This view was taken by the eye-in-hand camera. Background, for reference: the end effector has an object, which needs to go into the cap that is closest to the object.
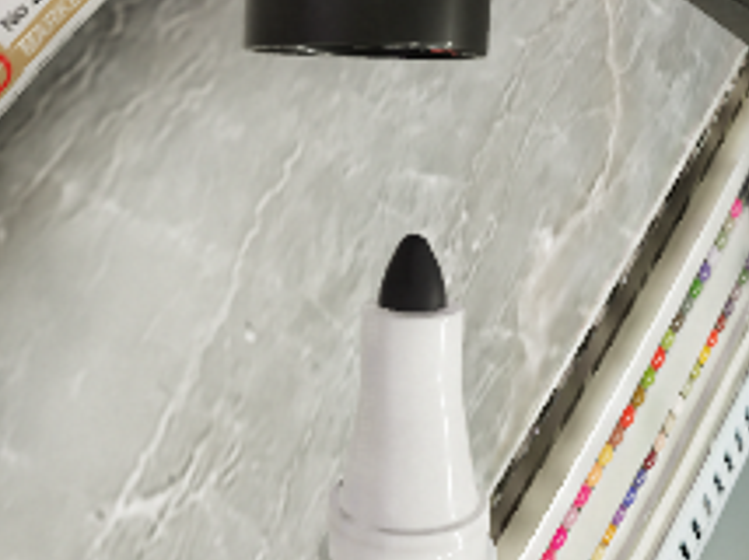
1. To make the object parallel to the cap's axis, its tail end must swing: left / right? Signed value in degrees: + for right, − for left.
-2

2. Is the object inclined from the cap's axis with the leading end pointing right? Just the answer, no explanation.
no

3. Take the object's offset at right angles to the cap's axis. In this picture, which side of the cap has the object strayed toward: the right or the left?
It has strayed toward the right.

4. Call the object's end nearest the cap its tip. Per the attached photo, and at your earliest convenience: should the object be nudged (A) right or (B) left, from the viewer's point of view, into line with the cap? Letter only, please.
B

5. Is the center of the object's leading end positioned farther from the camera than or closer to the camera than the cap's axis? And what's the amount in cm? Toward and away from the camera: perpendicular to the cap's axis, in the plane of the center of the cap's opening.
Hard to tell from this view: probably between 0.10 cm farther and 1.50 cm farther. I'd look again from closer, or from another side.

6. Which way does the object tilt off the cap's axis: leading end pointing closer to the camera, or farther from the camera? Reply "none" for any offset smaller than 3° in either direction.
none
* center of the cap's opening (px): [364, 52]
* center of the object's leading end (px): [414, 233]
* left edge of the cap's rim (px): [257, 51]
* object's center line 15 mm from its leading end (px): [409, 442]
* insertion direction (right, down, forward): [0.06, -0.90, -0.44]
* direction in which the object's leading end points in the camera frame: [0.03, -0.90, -0.44]
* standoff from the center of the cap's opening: 1.15 cm
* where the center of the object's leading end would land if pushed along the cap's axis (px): [424, 59]
